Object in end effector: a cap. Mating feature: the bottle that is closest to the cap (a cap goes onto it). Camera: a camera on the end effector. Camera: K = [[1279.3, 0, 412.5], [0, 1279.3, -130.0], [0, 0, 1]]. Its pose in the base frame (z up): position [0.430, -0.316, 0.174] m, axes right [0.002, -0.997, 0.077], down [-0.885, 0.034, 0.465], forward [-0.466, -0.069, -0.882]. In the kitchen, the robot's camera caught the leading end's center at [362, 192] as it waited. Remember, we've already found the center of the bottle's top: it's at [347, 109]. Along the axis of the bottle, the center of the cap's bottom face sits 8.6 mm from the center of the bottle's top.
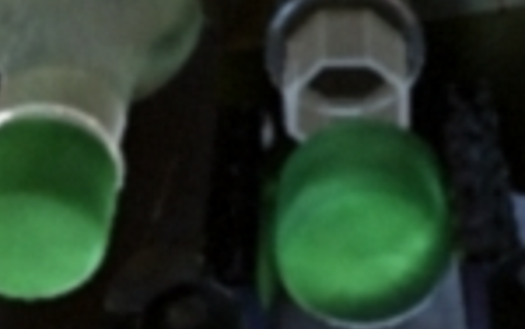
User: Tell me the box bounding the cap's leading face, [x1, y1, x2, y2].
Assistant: [278, 117, 445, 263]

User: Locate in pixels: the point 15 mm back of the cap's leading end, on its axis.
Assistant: [365, 250]

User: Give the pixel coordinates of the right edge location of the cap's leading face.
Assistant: [445, 186]

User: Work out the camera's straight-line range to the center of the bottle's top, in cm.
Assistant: 20.3 cm

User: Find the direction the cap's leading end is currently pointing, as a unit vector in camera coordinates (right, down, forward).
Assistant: [-0.07, -0.32, 0.94]

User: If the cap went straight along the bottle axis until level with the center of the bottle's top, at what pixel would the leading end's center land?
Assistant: [360, 154]

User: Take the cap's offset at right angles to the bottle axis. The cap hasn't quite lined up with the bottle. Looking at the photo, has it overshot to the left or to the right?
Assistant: It has overshot to the right.

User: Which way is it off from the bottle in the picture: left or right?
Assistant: Right

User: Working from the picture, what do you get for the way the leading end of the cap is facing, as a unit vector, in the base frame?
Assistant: [-0.16, -0.01, -0.99]

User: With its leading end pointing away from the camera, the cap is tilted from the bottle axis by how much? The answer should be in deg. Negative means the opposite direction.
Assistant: 9.0

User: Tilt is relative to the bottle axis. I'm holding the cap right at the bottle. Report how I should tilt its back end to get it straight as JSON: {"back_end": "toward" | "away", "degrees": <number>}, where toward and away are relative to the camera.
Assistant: {"back_end": "away", "degrees": 9.0}

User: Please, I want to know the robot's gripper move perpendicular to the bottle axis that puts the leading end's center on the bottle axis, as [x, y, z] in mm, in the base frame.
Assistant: [9.1, 1.8, 0.0]

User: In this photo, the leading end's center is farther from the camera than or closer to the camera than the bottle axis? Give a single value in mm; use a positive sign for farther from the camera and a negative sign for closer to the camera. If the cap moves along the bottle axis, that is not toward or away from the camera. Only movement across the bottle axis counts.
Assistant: 9.2

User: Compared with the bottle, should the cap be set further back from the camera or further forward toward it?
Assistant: Further forward
